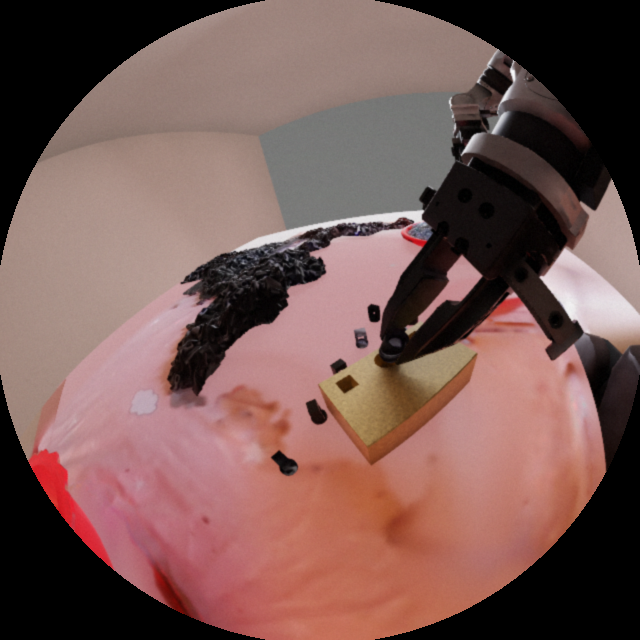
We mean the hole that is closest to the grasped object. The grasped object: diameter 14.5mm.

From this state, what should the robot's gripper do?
Tilt the grasped object's upper end 17 deg to the left and 19 deg further from the camera, pivoting on its bottom. Move the grasped object 2.0 mm to the left and 1.1 mm nearer to the camera. Then guide it straight in.

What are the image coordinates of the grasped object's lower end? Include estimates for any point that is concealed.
(388, 354)

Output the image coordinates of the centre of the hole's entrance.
(385, 359)

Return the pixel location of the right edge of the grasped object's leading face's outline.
(398, 355)

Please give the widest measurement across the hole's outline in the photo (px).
23 px

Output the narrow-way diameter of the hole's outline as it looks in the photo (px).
16 px

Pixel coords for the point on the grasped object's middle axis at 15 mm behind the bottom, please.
(395, 343)

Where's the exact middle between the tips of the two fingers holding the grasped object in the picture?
(390, 350)

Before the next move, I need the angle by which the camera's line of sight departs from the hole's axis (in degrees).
45 deg

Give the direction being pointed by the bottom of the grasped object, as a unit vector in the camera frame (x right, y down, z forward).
[0.00, 0.59, 0.81]

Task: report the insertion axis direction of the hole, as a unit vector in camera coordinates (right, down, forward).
[0.24, 0.82, 0.53]

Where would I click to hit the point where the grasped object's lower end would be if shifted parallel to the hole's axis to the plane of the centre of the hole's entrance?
(388, 357)

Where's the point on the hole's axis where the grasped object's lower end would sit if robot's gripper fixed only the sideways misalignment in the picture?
(385, 356)
